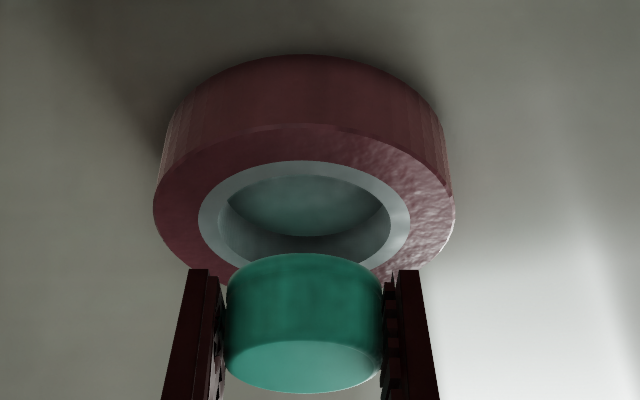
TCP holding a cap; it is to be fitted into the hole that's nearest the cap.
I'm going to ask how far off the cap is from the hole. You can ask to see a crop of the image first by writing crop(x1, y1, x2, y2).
crop(160, 110, 450, 400)
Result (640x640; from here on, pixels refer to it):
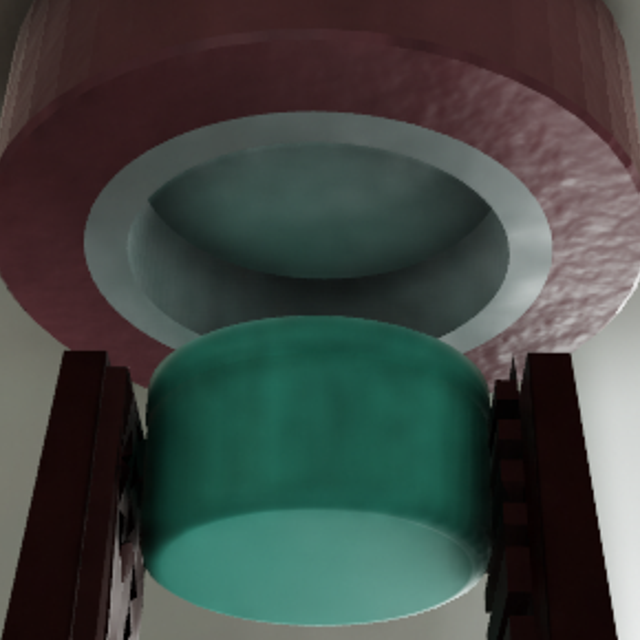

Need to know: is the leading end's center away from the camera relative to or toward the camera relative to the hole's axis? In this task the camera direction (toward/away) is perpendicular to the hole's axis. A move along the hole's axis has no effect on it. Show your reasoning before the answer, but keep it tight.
Leading end at (318, 402), hole at (318, 262)
Gap along the axis ≈ 8.8 mm
Pushed straight in, it lands at (320, 325)
Its miss has a component of 62.4 px away from the camera
Scale that way ≈ 5.6 px/mm
Offset = 62.4 / 5.6 = 11.1 mm
So: away

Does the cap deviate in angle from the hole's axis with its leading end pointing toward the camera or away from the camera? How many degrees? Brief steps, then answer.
If it were straight, the cap would be seen about 61° from end-on
It's seen about 63° from end-on
Its rear end leans 63 - 61 = 2° away from the camera, so its leading end points toward the camera
So: 2° toward
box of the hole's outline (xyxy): [127, 142, 508, 360]
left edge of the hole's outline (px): (127, 258)
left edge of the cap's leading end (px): (148, 399)
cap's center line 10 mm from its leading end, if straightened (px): (316, 496)
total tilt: 2°
